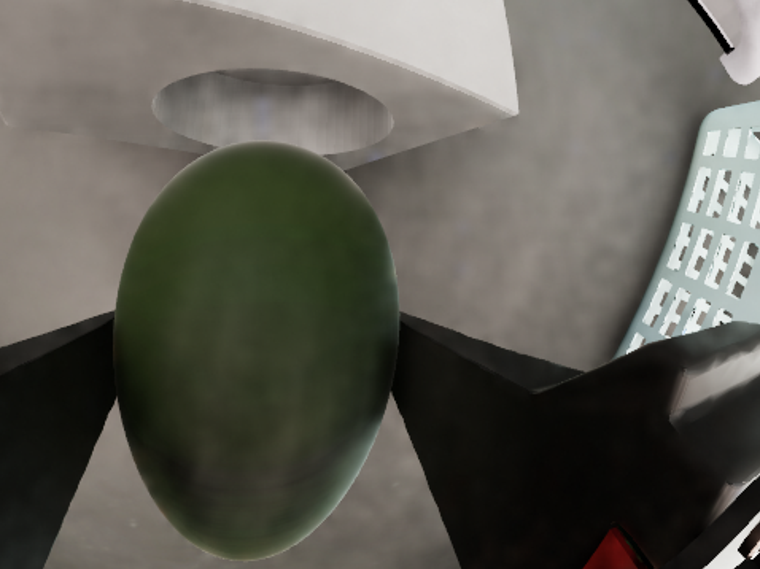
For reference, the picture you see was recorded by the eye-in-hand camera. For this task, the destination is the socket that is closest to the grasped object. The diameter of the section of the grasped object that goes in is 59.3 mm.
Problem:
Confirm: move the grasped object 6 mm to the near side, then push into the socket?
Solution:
Not yet. That move goes the wrong way. Shift the grasped object 6 mm to the far side. Then slide it straight in.

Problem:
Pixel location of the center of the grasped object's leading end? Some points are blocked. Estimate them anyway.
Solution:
[271, 147]

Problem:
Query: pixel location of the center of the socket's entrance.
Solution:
[271, 122]

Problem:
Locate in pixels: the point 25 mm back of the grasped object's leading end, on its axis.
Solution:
[263, 250]

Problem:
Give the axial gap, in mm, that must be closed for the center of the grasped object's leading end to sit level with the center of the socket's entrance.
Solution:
8 mm

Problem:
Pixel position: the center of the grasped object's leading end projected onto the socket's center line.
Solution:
[269, 153]

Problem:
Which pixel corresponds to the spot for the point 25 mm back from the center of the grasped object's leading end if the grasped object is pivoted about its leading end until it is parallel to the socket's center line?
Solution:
[263, 250]

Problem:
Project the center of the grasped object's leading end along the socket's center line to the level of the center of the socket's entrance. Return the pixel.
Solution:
[274, 114]

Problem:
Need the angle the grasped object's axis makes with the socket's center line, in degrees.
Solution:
1
